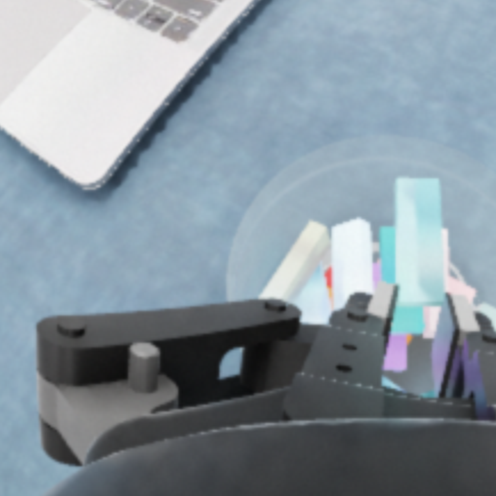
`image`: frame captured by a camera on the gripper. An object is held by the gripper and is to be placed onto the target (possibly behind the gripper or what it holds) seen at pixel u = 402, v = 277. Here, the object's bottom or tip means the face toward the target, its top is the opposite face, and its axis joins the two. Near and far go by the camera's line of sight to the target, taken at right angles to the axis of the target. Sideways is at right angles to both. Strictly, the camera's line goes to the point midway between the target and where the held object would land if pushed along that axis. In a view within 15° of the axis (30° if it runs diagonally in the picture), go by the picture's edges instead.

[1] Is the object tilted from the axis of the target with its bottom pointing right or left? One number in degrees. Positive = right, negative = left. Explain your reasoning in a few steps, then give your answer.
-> Bottom at (417, 244)
10 mm back along its center line: (421, 235)
If it were straight, that would be at (422, 232)
The difference has a component of 0.1 px left
At about 3.21 px/mm, that's 0.1 / 3.21 = 0.0 mm
Its top leans asin(0.0 / 10) = 0° that way
Answer: 0
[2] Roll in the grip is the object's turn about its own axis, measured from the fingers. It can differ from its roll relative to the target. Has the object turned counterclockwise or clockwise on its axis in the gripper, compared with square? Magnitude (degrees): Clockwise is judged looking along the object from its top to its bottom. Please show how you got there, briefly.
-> Across its bottom, its midline runs from (395, 244) to (439, 244)
Square in the fingers, that would run from (395, 240) to (438, 248)
So it's rolled about 11° counterclockwise
Answer: Counterclockwise, 11°
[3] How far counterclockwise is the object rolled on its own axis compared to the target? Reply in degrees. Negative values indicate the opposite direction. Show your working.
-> Across its bottom, its midline runs from (395, 244) to (439, 244)
Matched to the target, that would run from (395, 244) to (439, 243)
So it's rolled about 2° clockwise
Answer: -2
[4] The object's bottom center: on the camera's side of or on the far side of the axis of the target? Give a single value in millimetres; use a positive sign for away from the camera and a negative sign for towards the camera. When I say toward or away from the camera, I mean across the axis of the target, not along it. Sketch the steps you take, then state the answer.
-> Bottom at (417, 244), target at (402, 277)
Gap along the axis ≈ 29.1 mm
Pushed straight on, it lands at (404, 272)
Its miss has a component of 5.7 px away from the camera
Scale that way ≈ 2.46 px/mm
Offset = 5.7 / 2.46 = 2.3 mm
Answer: 2.3
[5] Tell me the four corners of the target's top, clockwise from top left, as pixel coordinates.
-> (380, 226), (417, 226), (425, 330), (385, 331)
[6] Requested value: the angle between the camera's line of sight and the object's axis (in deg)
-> 18°
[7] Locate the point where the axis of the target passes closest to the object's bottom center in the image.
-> (414, 250)
